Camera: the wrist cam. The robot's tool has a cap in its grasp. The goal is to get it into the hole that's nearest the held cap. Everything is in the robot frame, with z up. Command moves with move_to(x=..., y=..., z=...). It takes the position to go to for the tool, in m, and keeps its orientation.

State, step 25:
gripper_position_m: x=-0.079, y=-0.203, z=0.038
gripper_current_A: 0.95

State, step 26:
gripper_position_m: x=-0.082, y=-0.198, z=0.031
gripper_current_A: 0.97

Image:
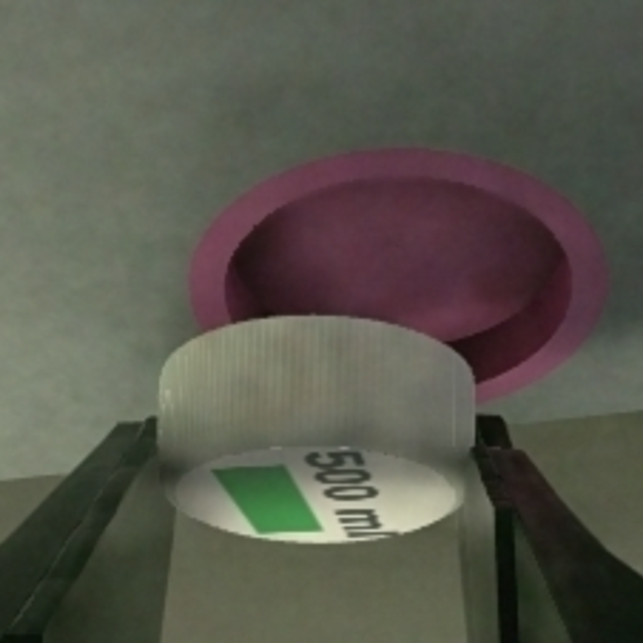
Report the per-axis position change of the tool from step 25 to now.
x=-0.003, y=0.005, z=-0.007

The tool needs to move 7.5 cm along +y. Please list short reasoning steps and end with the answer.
Now at x=-0.082, y=-0.198, z=0.031
Move by x=0.000, y=0.075, z=0.000
x: -0.082 + 0.000 = -0.082
y: -0.198 + 0.075 = -0.123
z: 0.031 + 0.000 = 0.031
=> move_to(x=-0.082, y=-0.123, z=0.031)

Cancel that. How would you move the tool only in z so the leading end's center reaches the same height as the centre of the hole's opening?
move_to(x=-0.082, y=-0.198, z=0.021)

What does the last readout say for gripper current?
0.97 A
